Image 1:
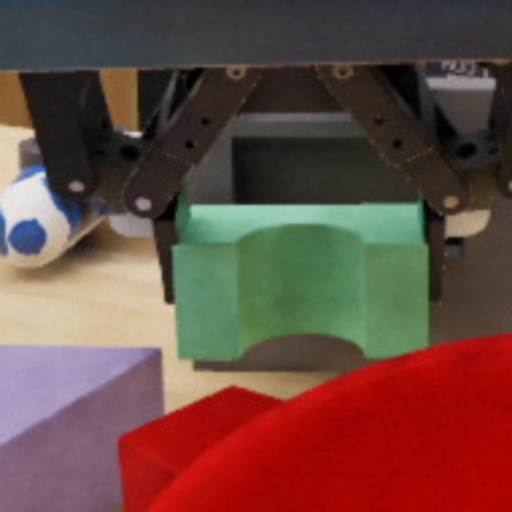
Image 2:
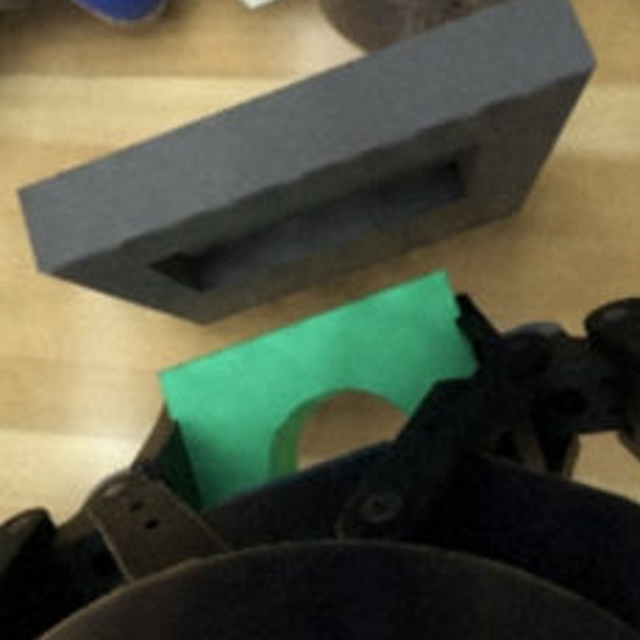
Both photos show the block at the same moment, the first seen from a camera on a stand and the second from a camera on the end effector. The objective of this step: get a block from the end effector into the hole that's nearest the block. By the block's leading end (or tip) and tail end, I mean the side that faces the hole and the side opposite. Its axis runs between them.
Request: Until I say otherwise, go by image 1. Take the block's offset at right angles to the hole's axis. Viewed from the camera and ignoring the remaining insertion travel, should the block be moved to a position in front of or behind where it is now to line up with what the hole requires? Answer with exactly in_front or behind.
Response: in_front
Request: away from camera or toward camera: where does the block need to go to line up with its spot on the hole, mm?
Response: toward camera, 15.6 mm
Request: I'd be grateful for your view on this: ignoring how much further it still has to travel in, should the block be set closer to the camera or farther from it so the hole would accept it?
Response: closer
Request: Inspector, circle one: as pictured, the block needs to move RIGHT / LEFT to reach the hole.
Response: Right
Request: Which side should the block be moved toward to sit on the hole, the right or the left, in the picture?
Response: right
